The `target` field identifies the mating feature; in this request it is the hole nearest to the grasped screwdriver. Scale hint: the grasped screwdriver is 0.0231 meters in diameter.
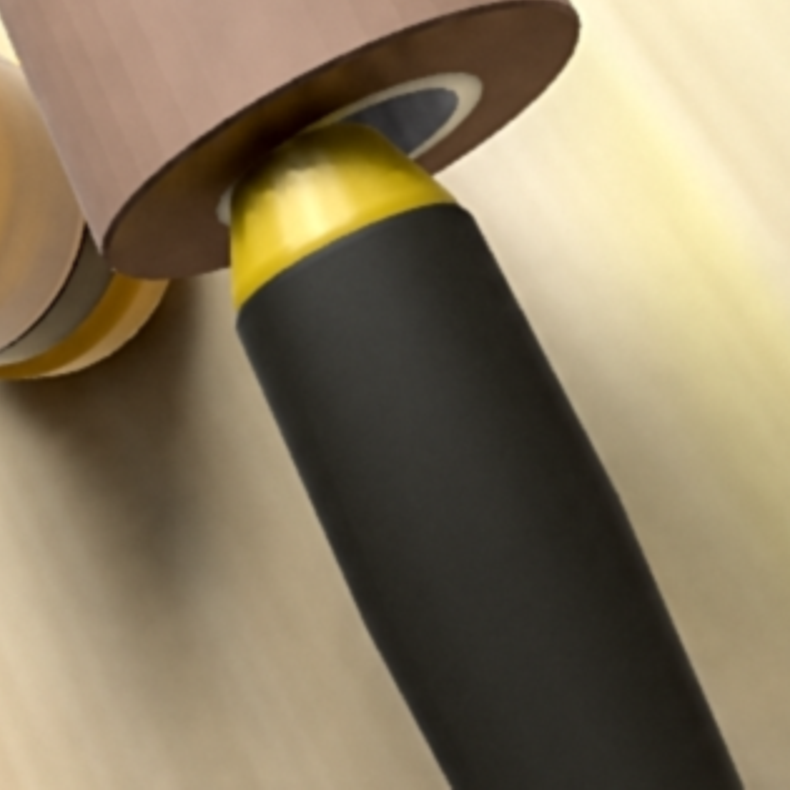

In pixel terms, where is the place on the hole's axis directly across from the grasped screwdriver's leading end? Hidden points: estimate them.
(354, 158)
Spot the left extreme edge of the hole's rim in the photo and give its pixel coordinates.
(243, 208)
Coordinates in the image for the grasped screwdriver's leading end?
(295, 147)
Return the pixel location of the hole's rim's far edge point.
(364, 181)
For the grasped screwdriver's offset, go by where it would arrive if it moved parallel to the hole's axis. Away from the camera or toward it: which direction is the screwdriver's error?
Toward the camera.
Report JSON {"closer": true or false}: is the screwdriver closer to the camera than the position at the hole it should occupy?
{"closer": true}
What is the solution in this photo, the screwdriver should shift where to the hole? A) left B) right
B
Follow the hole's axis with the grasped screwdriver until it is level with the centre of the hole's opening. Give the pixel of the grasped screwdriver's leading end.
(292, 141)
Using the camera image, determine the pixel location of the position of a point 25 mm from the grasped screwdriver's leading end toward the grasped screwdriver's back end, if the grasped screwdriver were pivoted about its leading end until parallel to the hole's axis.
(420, 400)
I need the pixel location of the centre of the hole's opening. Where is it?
(351, 152)
